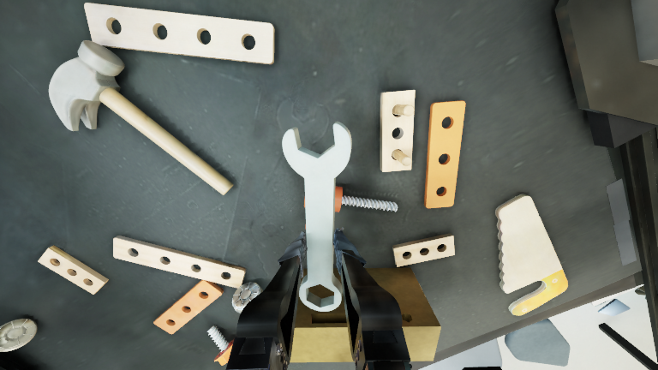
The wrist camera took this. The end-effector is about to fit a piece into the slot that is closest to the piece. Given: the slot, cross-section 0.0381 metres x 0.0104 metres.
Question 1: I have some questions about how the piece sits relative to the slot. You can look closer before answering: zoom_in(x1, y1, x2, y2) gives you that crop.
zoom_in(230, 160, 440, 370)
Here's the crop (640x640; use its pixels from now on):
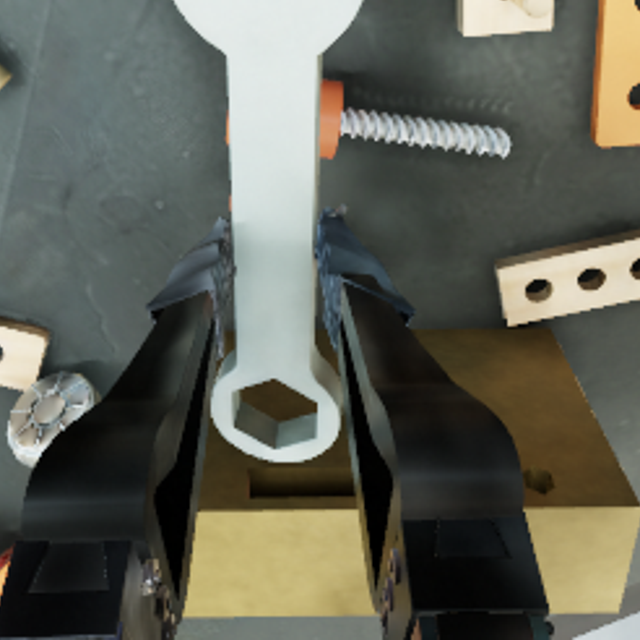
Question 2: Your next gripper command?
Tilt the piece's back end 3° further from the camera, pivoting on its leading end. Turn it 9° anticlockwise, as seen from its back end. Shift the piece 9 mm to the right and 5 mm further from the camera. Then guide it straight in.
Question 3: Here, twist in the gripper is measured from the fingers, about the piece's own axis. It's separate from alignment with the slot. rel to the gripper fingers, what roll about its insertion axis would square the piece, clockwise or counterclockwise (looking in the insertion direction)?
counterclockwise
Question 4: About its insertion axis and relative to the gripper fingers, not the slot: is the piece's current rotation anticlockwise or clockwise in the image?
clockwise
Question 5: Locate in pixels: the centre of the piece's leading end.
(277, 447)
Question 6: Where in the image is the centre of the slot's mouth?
(307, 482)
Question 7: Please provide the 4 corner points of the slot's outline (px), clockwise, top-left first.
(248, 468), (365, 466), (368, 496), (245, 498)
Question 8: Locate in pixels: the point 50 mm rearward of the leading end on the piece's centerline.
(275, 316)
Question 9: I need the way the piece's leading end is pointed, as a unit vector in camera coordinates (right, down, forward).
[-0.01, 0.92, 0.39]
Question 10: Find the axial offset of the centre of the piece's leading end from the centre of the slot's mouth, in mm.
21 mm
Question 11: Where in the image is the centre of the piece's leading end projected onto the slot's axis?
(307, 432)
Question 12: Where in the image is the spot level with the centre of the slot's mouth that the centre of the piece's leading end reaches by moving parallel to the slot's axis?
(278, 497)
